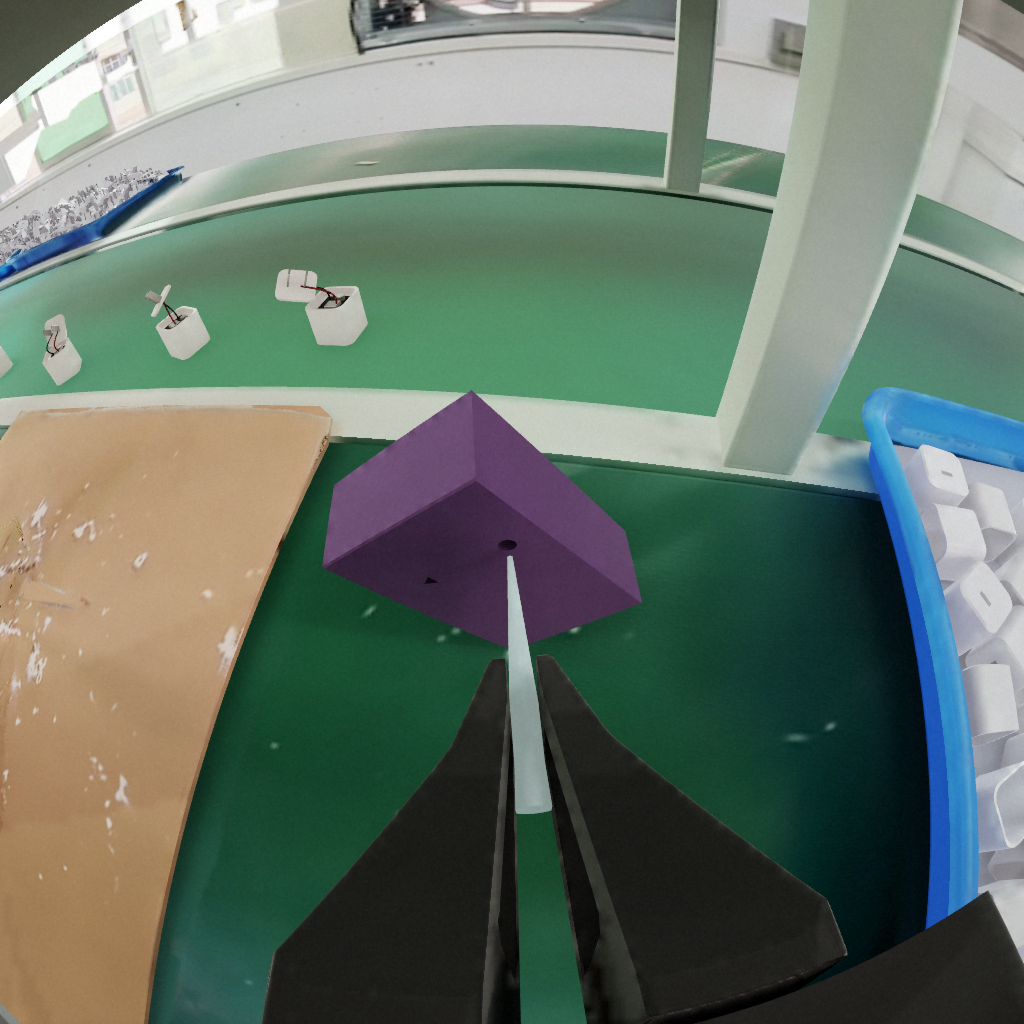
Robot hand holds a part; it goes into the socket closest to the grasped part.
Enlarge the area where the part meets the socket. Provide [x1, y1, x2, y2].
[430, 530, 590, 690]
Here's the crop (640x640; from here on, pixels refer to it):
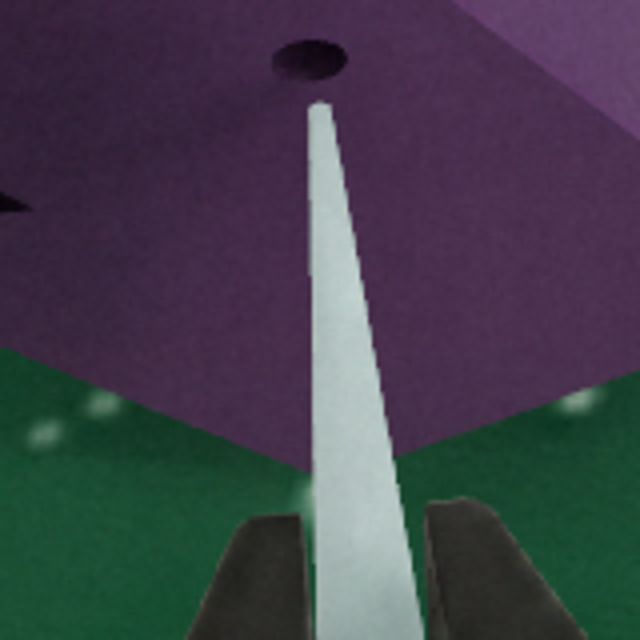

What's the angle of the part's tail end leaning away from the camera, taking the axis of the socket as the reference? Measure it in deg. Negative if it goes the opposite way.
-8

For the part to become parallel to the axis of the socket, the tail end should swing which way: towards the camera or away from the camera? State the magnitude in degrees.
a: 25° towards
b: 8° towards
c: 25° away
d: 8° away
d
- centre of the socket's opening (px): (308, 61)
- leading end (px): (320, 109)
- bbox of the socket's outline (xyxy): [269, 39, 347, 82]
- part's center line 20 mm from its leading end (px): (344, 368)
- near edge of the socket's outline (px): (306, 40)
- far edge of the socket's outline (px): (310, 81)
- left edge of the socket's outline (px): (269, 65)
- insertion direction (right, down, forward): [-0.08, -0.81, 0.59]
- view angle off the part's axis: 51°
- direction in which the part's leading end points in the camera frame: [-0.07, -0.71, 0.70]
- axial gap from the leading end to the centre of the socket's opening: 3.5 mm
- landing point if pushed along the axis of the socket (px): (315, 64)
